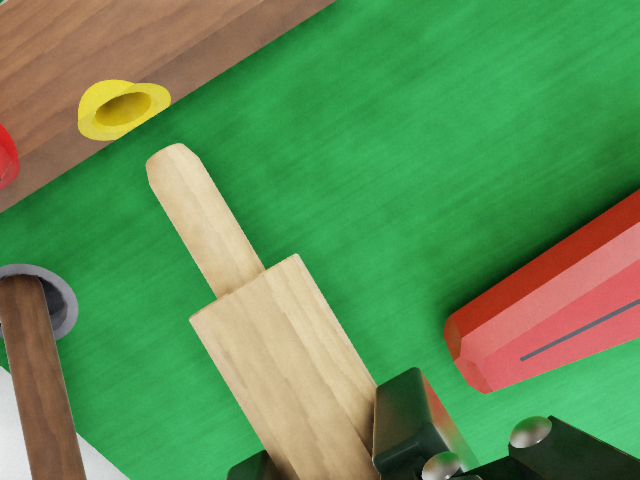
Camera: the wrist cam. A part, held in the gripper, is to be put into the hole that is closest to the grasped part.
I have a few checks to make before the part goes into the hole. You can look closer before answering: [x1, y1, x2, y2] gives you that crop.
[0, 0, 350, 350]
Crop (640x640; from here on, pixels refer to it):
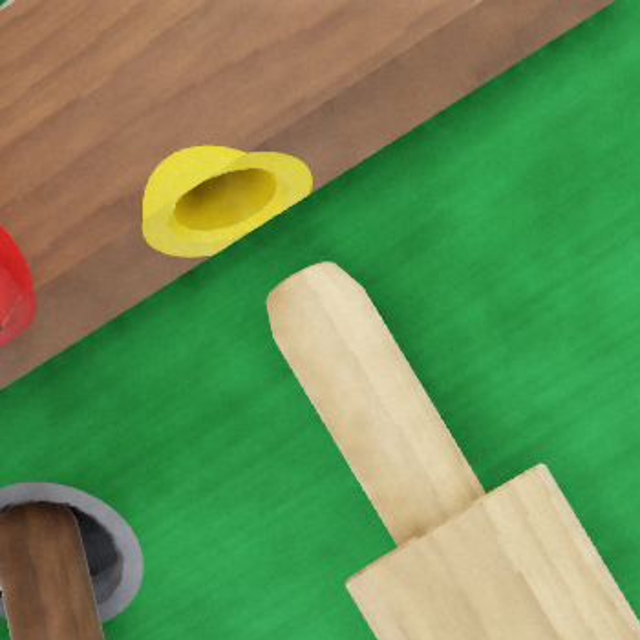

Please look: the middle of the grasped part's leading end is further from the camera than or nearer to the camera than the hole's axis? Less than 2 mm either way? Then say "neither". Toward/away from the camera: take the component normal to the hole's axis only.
neither

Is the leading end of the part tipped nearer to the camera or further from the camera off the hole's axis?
Nearer

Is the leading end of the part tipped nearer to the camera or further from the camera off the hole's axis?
Nearer

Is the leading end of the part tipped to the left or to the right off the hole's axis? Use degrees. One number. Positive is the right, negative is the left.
-6

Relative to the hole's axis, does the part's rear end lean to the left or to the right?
Right

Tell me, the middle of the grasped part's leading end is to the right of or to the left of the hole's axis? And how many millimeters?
2.6 mm right

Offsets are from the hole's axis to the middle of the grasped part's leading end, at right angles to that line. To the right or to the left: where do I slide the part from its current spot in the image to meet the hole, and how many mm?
To the left, 2.6 mm

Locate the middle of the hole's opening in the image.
(228, 205)

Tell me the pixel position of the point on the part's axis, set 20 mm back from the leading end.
(430, 499)

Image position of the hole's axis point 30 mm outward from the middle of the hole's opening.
(377, 538)

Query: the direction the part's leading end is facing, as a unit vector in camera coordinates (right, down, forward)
[-0.51, -0.86, 0.01]

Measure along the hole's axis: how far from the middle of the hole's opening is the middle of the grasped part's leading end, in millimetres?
8.6 mm

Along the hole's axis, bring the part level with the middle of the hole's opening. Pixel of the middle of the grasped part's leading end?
(258, 190)

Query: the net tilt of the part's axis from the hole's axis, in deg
14
